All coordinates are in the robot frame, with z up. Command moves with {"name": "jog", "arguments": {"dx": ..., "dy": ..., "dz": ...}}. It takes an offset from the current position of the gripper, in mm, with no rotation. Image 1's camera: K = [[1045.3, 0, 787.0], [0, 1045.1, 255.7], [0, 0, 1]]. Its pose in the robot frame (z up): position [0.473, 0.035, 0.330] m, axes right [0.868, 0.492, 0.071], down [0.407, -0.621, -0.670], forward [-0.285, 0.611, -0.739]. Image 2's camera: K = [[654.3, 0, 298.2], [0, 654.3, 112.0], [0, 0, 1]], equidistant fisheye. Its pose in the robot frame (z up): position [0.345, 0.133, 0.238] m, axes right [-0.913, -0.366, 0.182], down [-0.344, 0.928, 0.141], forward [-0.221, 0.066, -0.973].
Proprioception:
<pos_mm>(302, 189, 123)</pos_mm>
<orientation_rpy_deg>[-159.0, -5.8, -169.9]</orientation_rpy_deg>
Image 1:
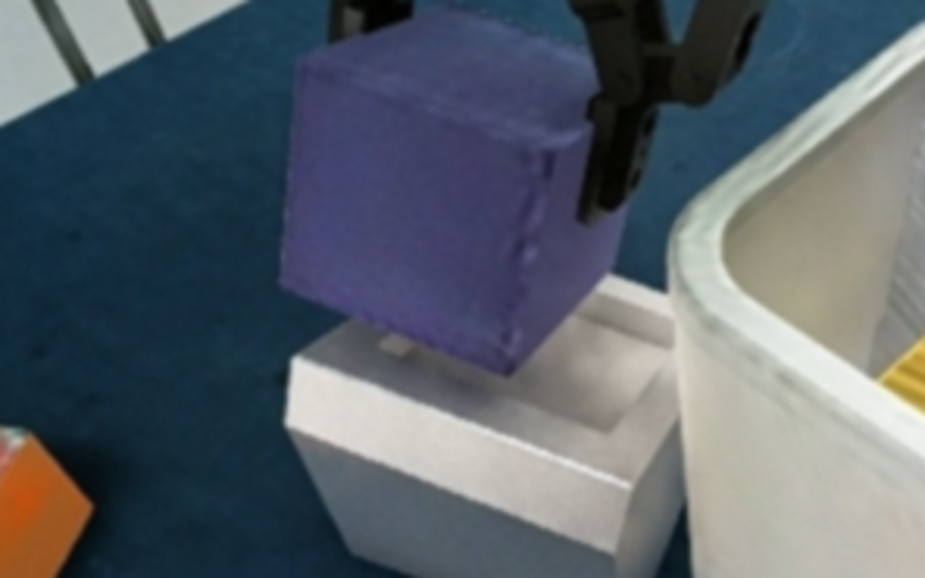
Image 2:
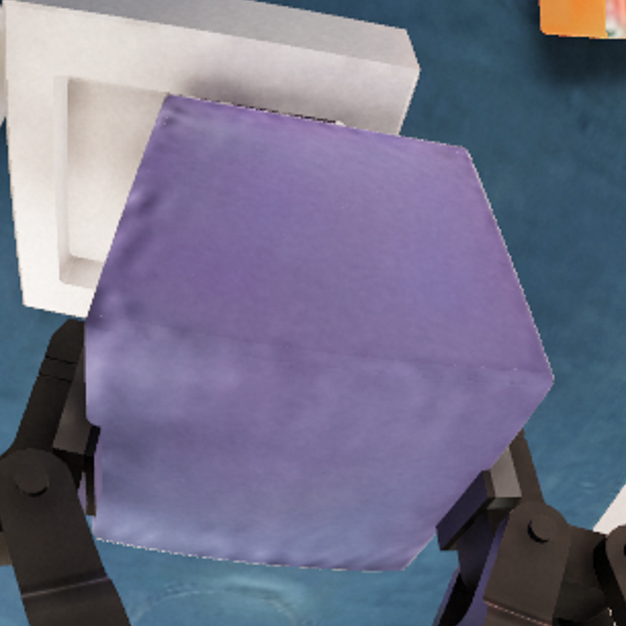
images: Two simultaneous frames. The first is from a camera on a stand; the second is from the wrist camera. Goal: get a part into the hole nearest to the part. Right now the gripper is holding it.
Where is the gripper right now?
(302, 189, 123)

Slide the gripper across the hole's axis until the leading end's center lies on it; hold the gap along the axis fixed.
{"name": "jog", "arguments": {"dx": 26, "dy": 11, "dz": -5}}
